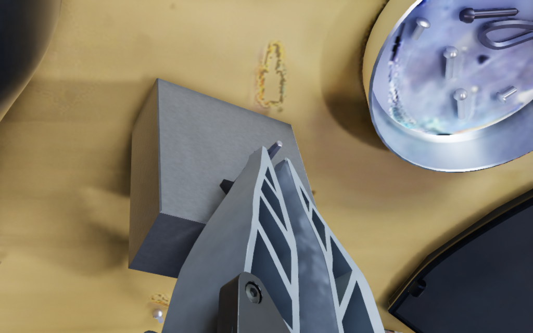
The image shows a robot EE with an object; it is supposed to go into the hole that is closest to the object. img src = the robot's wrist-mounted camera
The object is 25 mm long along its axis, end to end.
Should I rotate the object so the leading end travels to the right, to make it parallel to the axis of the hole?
yes

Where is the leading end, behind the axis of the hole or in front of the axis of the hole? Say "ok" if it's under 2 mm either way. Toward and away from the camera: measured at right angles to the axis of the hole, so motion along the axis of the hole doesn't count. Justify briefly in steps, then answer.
Leading end at [238, 192], hole at [231, 188]
Gap along the axis ≈ 2.4 mm
Pushed straight in, it lands at [235, 198]
Its miss has a component of 5.8 px toward the viewer
Scale that way ≈ 1.9 px/mm
Offset = 5.8 / 1.9 = 3.1 mm
So: in front

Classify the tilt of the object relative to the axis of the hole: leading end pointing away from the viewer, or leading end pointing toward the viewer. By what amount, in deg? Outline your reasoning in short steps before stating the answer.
Leading end at [238, 192]
20 mm back along its center line: [270, 152]
If it were straight, that would be at [269, 144]
The difference has a component of 5.5 px toward the viewer
At about 1.77 px/mm, that's 5.5 / 1.77 = 3.1 mm
Its rear end leans asin(3.1 / 20) = 9° that way, so its leading end points away from the viewer
So: away, 9°
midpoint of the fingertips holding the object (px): [254, 165]
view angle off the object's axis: 46°
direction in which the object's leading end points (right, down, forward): [-0.47, 0.60, 0.65]
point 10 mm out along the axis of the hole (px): [245, 165]
